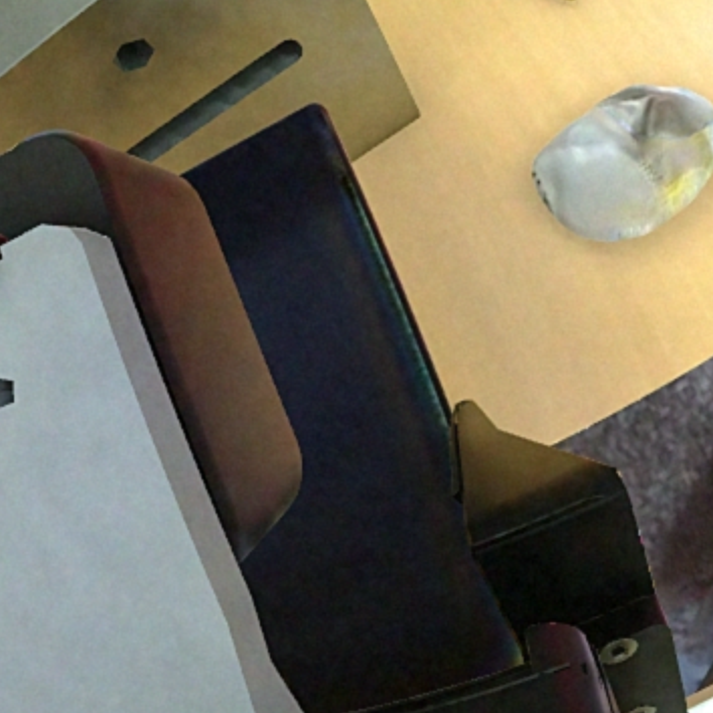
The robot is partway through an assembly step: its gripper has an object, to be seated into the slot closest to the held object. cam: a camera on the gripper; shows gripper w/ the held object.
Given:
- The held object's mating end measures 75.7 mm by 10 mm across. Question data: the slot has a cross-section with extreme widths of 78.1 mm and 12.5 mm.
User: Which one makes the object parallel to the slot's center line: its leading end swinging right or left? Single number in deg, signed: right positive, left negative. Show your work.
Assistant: Leading end at [215, 162]
50 mm back along its center line: [251, 298]
If it were straight, that would be at [284, 298]
The difference has a component of 28.7 px left
At about 3.74 px/mm, that's 28.7 / 3.74 = 7.7 mm
Its back end leans asin(7.7 / 50) = 9° that way, so its leading end points right
Answer: -9
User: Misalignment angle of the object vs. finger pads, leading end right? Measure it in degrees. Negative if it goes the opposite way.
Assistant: -1
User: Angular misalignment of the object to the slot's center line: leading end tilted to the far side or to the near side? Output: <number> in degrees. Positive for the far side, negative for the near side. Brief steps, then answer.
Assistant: If it were straight, the object would be seen about 56° from end-on
It's seen about 48° from end-on
Its back end leans 56 - 48 = 8° to the near side, so its leading end points to the far side
Answer: 8
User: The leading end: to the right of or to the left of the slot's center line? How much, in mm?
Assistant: Left, 2.0 mm
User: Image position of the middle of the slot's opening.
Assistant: [198, 115]
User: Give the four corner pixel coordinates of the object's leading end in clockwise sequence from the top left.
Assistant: [110, 209], [315, 96], [326, 112], [125, 221]
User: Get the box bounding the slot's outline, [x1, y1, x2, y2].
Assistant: [98, 42, 301, 184]
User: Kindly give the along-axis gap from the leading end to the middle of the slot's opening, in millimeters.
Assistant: 17.5 mm
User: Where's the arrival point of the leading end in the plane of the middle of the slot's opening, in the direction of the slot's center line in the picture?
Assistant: [194, 121]
